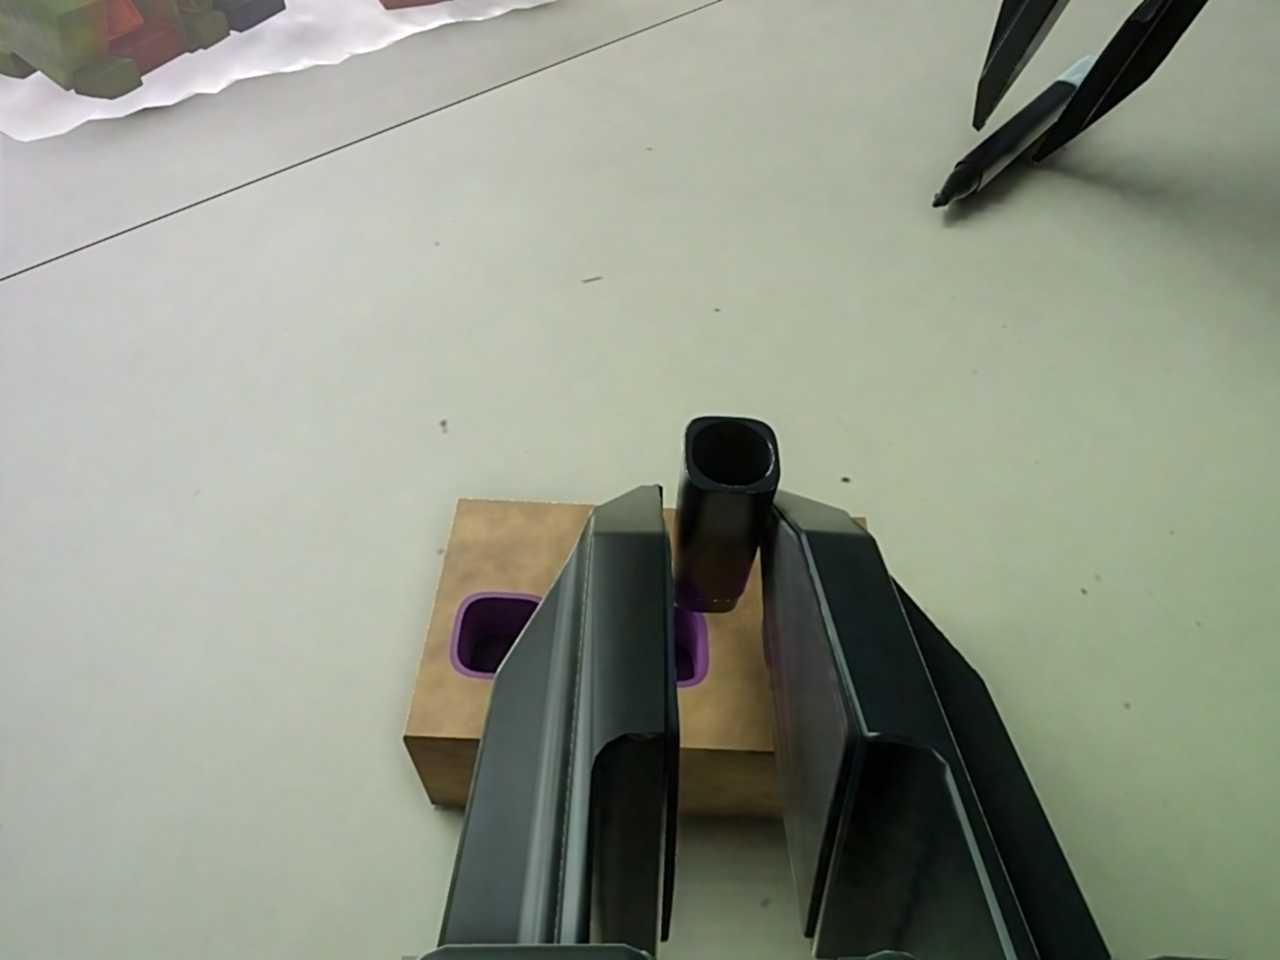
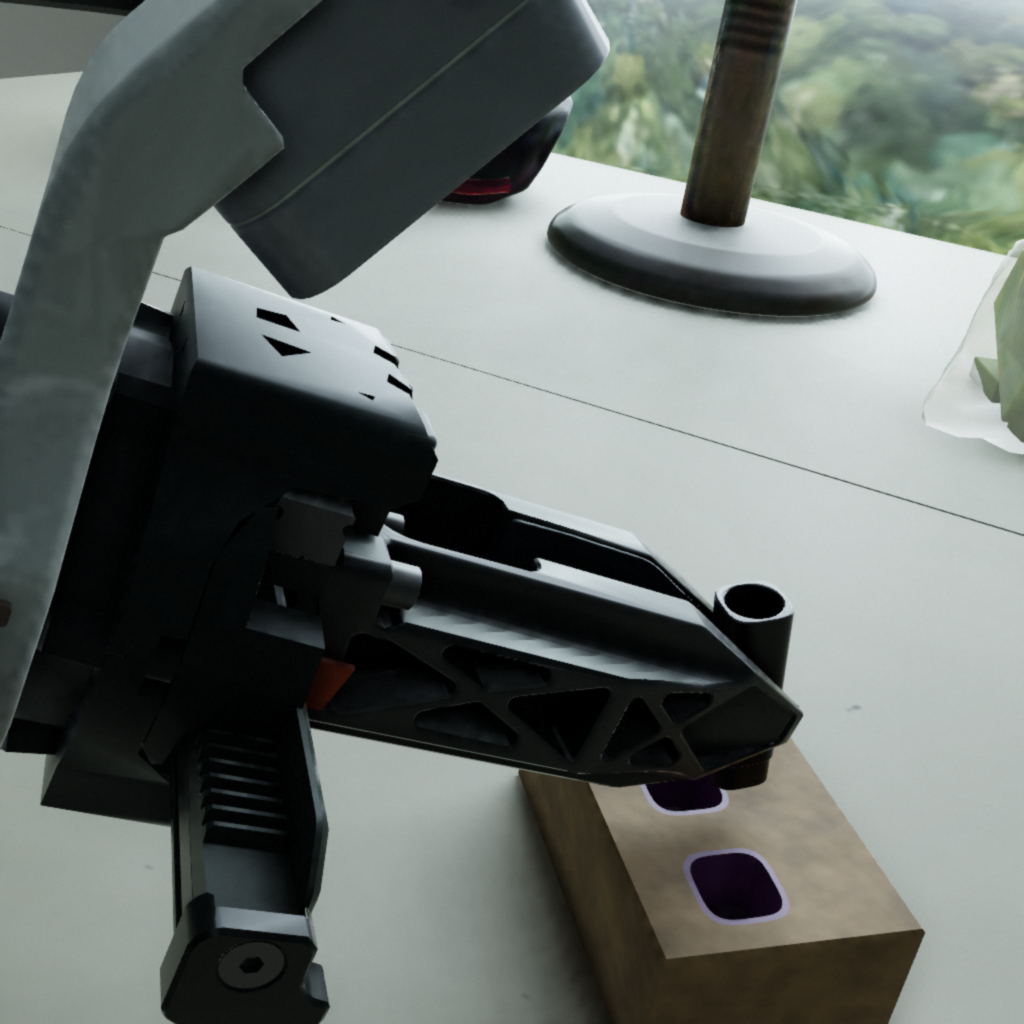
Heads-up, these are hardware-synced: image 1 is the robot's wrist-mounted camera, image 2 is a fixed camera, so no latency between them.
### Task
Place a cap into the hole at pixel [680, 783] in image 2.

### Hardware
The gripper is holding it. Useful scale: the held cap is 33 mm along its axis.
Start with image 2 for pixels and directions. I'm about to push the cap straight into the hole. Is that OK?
Not yet. Tilt the cap's top 6° right and 3° farther from the camera, pivoting on its lower end. Move the cap 7.8 mm left and 2.5 mm farther from the camera. Then slide it straight in.
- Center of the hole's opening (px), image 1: (658,641)
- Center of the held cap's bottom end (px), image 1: (704,584)
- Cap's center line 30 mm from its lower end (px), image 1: (728,467)
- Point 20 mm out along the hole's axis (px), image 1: (667,564)
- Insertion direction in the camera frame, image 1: [-0.04, 0.66, 0.75]
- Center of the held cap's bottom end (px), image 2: (733,770)
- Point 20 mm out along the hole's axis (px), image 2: (704,688)
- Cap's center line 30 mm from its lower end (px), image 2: (752,617)
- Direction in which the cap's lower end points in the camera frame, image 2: [0.00, 0.87, 0.49]
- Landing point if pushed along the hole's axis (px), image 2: (723,806)
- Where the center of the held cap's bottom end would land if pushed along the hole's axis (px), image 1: (699,612)
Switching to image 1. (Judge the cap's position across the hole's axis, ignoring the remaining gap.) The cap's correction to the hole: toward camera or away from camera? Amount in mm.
Toward camera, 6.1 mm.
